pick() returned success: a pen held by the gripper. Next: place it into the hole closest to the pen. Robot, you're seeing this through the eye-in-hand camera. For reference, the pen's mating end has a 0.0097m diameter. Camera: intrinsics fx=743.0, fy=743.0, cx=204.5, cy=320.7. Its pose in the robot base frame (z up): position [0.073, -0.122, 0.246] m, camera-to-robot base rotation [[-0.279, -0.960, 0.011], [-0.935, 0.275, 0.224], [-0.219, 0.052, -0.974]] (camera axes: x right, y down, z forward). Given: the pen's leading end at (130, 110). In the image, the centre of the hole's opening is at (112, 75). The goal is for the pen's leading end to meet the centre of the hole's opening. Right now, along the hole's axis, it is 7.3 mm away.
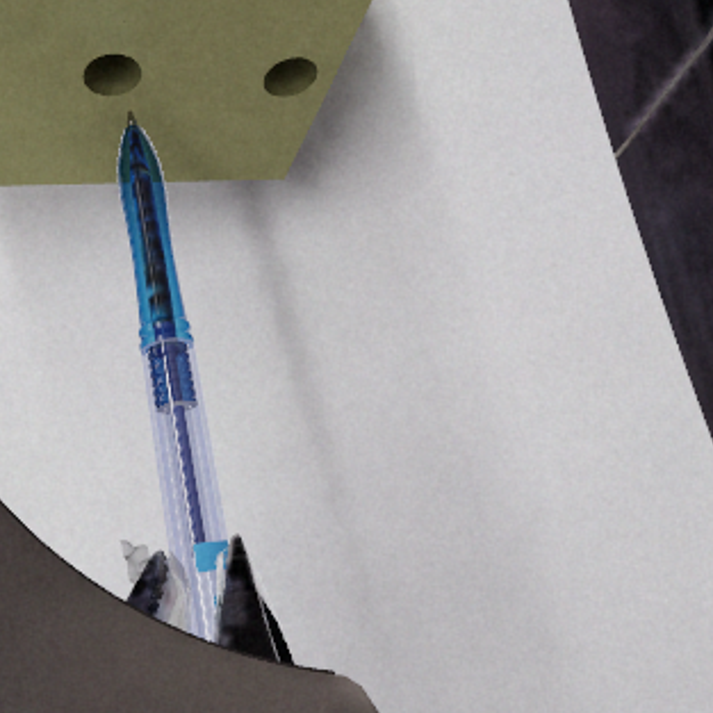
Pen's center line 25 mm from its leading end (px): (145, 208)
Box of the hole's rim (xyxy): [83, 53, 141, 96]
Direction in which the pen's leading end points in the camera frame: [-0.17, -0.91, 0.38]
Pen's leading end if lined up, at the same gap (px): (116, 102)
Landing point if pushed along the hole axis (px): (125, 84)

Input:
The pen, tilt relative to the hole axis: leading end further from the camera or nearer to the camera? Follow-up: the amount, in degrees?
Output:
1.1 degrees nearer

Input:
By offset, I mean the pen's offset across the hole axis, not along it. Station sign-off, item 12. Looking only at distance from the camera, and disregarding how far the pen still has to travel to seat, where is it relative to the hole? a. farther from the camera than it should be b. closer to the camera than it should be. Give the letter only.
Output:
a

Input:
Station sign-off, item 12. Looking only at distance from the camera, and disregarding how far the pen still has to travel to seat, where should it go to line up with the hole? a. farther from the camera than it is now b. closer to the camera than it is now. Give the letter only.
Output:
b

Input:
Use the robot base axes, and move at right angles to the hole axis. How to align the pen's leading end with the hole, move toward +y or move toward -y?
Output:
+y

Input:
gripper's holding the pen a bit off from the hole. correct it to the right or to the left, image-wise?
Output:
to the left

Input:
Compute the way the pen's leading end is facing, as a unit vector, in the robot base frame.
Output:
[0.92, -0.01, -0.38]

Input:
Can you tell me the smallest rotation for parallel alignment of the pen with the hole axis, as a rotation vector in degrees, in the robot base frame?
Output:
[0, 1, 1]

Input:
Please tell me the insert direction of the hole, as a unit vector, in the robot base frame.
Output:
[0.92, 0.00, -0.40]
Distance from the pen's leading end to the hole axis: 4.1 mm
